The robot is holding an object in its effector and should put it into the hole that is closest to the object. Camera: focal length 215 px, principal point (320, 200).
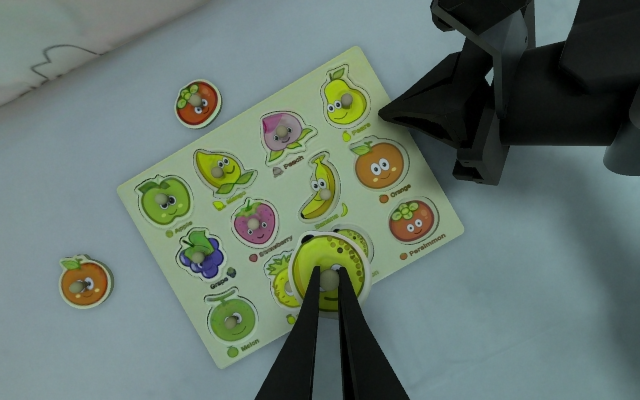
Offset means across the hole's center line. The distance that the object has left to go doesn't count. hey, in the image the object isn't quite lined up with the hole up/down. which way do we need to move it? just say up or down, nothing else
down

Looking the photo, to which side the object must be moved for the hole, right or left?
Right

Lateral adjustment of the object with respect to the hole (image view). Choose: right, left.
Right
